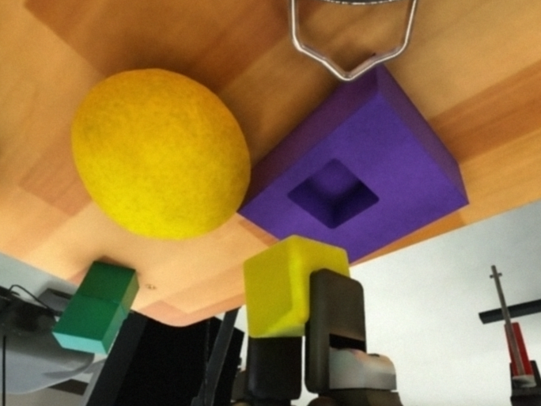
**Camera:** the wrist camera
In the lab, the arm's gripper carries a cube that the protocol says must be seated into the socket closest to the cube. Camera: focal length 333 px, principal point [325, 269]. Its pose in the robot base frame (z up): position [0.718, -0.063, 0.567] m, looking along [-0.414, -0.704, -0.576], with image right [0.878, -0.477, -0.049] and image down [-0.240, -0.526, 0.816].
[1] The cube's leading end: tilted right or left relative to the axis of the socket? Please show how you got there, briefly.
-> Leading end at [294, 254]
20 mm back along its center line: [301, 305]
If it were straight, that would be at [288, 299]
The difference has a component of 12.2 px right
At about 2.83 px/mm, that's 12.2 / 2.83 = 4.3 mm
Its tail end leans asin(4.3 / 20) = 12° that way, so its leading end points left
So: left
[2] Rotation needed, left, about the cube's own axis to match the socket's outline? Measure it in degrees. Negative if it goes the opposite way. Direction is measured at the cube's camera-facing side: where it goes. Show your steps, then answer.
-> Across its leading end, its midline runs from [270, 265] to [322, 240]
Matched to the socket, that would run from [271, 265] to [321, 240]
So it's rolled about 2° right
So: 2
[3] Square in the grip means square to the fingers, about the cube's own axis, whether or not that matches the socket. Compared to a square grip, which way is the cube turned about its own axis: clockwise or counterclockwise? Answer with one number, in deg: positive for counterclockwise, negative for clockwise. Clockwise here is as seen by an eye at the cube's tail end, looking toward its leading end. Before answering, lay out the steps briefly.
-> Across its leading end, its midline runs from [270, 265] to [322, 240]
Square in the fingers, that would run from [272, 265] to [320, 240]
So it's rolled about 4° clockwise
So: -4
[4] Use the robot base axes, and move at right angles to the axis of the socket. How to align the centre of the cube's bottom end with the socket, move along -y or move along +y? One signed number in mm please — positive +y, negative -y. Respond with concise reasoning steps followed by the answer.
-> Move right ≈ 13.5 mm, along [0.83, -0.55, 0.00]
Move to the far side ≈ 1.0 mm, along [-0.55, -0.83, 0.00]
y: 13.5 × -0.55 + 1.0 × -0.83 = -8.3 mm
So: -8.3
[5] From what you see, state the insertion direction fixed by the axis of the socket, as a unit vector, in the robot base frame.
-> [0.00, 0.00, -1.00]
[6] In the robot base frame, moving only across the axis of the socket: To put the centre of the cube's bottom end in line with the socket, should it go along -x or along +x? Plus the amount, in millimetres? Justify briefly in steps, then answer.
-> Move right ≈ 13.5 mm, along [0.83, -0.55, 0.00]
Move to the far side ≈ 1.0 mm, along [-0.55, -0.83, 0.00]
x: 13.5 × 0.83 + 1.0 × -0.55 = 10.7 mm
So: +x, 10.7 mm
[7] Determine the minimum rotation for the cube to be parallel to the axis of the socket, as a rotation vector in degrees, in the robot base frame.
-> [-21, -1, 0]
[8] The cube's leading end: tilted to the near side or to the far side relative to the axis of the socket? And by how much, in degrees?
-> near side, 17°
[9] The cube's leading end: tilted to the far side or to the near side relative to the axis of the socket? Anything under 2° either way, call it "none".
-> near side
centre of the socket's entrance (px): [333, 197]
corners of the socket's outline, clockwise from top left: [284, 195], [335, 156], [381, 199], [331, 230]
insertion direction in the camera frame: [0.05, -0.82, 0.58]
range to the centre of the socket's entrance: 15.1 cm
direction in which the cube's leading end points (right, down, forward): [-0.14, -0.95, 0.29]
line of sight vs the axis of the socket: 43°
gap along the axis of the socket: 34.0 mm
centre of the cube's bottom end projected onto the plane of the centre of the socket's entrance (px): [302, 193]
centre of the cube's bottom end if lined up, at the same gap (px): [329, 258]
